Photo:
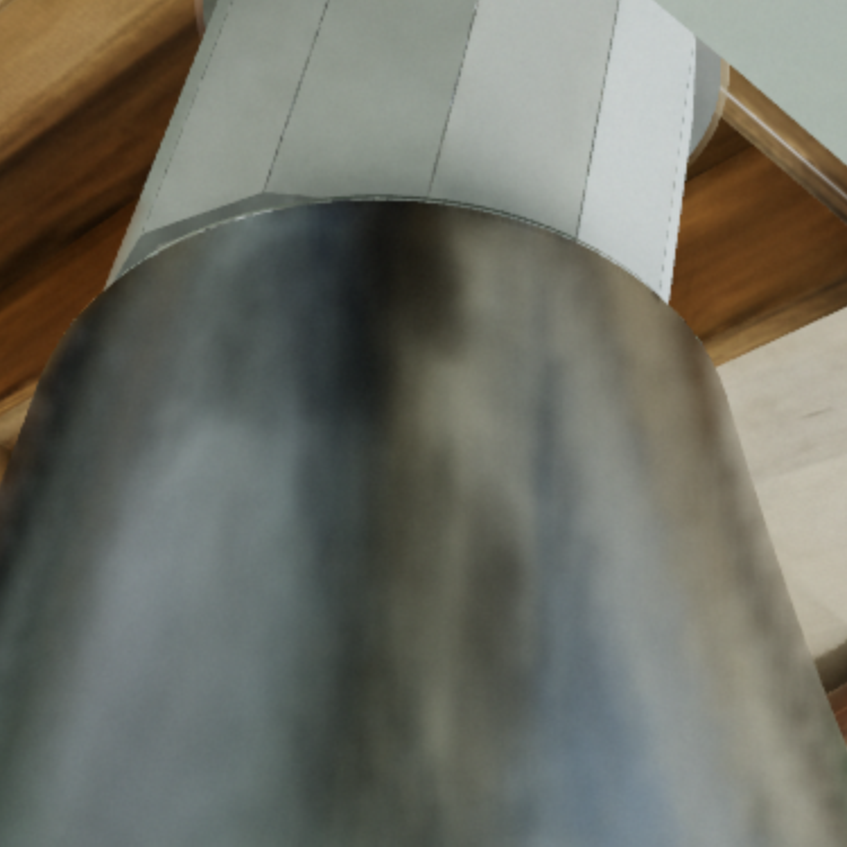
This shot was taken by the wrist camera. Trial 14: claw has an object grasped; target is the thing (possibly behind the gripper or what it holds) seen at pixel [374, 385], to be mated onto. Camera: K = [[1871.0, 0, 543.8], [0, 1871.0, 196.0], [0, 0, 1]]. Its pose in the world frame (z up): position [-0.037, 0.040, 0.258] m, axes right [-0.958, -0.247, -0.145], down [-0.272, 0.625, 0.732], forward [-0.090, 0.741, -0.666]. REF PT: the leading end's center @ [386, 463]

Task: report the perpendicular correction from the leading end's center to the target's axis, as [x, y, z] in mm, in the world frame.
[1.9, 6.1, 0.0]
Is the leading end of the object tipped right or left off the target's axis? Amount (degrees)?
Left, 9 degrees
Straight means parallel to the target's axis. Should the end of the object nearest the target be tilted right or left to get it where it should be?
right
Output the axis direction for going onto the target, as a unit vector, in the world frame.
[0.00, 0.00, -1.00]
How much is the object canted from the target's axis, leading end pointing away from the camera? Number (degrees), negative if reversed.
12
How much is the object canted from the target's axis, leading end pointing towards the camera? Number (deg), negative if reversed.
-12
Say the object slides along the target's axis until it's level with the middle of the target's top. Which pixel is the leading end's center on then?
[414, 346]
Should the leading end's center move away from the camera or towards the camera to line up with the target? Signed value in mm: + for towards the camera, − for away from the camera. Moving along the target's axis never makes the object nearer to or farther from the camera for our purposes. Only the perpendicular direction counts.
-6.0
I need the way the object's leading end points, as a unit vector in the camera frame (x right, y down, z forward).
[-0.04, -0.62, 0.78]
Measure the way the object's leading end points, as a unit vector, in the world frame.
[0.14, 0.21, -0.97]
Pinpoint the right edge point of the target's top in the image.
[647, 451]
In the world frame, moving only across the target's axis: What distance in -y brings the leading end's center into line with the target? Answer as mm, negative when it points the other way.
-6.1
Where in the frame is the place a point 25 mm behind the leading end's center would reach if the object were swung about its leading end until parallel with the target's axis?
[303, 803]
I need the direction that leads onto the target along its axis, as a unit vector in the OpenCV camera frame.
[0.14, -0.73, 0.67]
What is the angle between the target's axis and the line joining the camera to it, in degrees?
55 degrees
